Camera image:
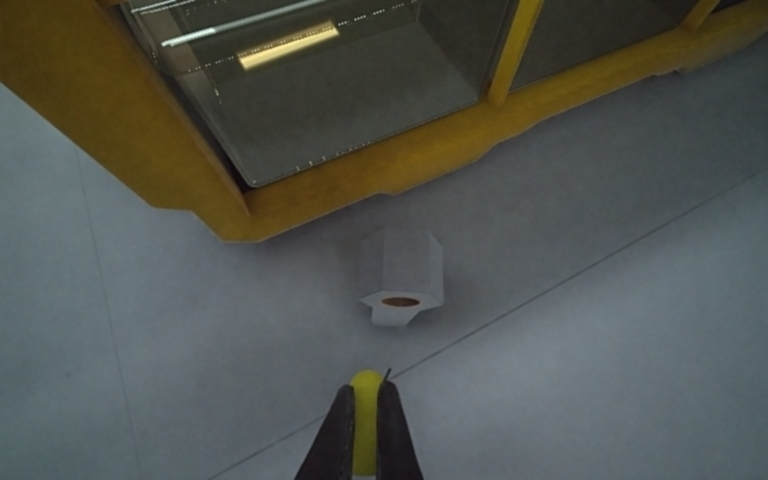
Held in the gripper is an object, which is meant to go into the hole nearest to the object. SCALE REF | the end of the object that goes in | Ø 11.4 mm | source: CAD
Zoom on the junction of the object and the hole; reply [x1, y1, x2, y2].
[240, 160, 560, 480]
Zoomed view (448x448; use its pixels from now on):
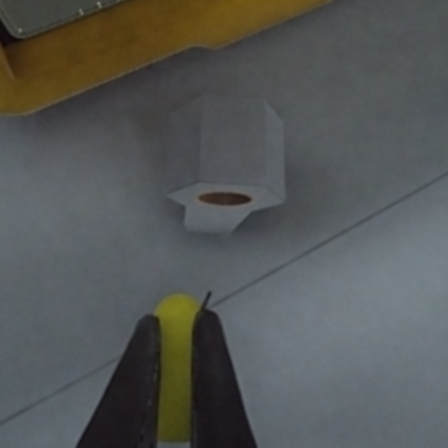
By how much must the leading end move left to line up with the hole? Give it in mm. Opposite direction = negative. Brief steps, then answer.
Leading end at [180, 294], hole at [225, 199]
Gap along the axis ≈ 20.9 mm
Pushed straight in, it lands at [186, 194]
Its miss has a component of 39.1 px left
Scale that way ≈ 4.46 px/mm
Offset = 39.1 / 4.46 = 8.8 mm
Answer: -8.8
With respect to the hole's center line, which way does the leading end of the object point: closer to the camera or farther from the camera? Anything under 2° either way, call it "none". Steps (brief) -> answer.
Leading end at [180, 294]
20 mm back along its center line: [175, 404]
If it were straight, that would be at [174, 406]
The difference has a component of 1.6 px farther from the camera
At about 0.71 px/mm, that's 1.6 / 0.71 = 2.3 mm
Its back end leans asin(2.3 / 20) = 7° that way, so its leading end points closer to the camera
Answer: Closer
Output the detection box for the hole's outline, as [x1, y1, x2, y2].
[198, 192, 251, 205]
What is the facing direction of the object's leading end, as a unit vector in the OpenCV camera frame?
[0.04, -0.95, 0.30]
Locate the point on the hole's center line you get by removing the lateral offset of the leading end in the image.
[222, 297]
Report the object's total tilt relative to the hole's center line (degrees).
7°
